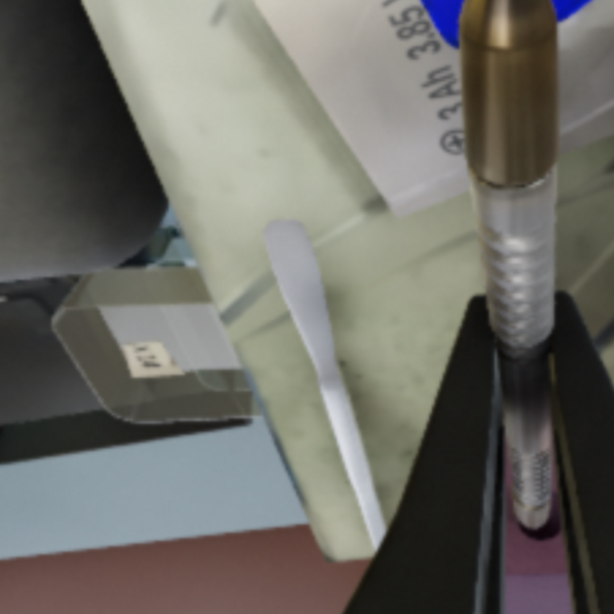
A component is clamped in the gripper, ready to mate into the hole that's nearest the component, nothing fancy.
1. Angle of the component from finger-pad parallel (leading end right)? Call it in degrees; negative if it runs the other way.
0
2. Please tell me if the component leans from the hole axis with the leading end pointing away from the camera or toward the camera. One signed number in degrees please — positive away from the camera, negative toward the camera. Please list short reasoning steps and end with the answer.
If it were straight, the component would be seen about 24° from end-on
It's seen about 13° from end-on
Its rear end leans 24 - 13 = 11° toward the camera, so its leading end points away from the camera
So: +11
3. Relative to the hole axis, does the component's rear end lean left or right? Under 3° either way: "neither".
neither
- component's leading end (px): (532, 514)
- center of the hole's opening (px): (540, 512)
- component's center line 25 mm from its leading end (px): (531, 482)
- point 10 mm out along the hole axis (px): (538, 491)
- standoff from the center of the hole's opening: 2.9 mm
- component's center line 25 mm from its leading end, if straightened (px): (526, 456)
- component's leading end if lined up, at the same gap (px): (539, 506)
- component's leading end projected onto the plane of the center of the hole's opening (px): (533, 520)
